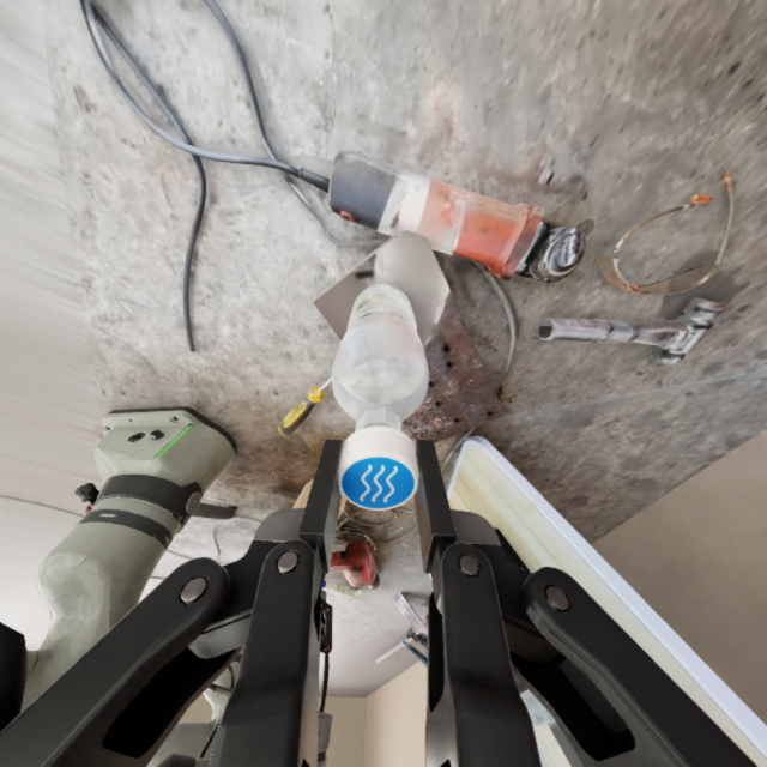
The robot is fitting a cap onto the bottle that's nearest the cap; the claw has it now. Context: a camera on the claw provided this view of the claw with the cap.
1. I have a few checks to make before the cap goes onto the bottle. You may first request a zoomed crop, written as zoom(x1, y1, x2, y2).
zoom(300, 350, 500, 550)
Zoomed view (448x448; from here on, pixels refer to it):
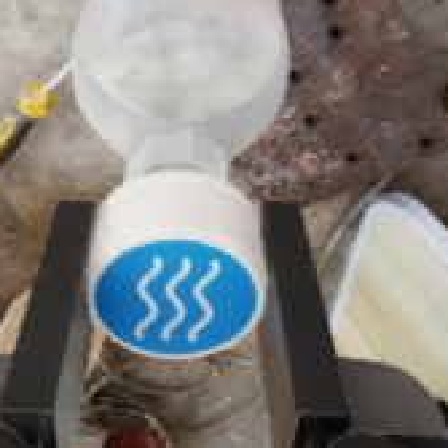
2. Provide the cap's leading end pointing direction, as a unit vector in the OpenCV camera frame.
[0.00, -0.46, 0.89]
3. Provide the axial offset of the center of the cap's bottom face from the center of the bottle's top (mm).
27.6
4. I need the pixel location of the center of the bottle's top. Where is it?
(176, 196)
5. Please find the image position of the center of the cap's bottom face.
(177, 239)
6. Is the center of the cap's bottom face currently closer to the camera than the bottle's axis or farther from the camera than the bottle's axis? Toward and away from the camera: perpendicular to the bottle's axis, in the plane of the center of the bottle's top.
closer
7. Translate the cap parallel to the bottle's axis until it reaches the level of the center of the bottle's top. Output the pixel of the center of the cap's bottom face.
(179, 142)
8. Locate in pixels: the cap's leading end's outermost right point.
(263, 241)
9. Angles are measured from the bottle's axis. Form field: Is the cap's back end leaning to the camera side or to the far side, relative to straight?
The back end leans 6° to the camera side.
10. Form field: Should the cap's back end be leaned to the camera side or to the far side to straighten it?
The back end should be leaned 6° to the far side.
